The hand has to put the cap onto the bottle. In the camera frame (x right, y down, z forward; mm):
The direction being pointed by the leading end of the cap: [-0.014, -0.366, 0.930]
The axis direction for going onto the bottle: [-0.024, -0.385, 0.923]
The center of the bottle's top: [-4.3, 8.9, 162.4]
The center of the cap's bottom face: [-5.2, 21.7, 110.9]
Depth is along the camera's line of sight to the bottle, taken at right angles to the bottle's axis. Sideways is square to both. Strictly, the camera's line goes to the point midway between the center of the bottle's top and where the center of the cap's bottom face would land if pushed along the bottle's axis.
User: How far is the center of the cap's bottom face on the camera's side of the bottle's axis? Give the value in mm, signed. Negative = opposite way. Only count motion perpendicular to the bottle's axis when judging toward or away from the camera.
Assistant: 8.0

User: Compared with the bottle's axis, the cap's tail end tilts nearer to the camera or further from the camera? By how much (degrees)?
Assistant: nearer, 1°

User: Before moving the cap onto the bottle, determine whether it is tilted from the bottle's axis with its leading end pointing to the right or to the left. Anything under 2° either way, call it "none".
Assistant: none

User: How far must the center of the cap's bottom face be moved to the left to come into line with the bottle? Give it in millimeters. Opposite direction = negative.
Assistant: -2.4
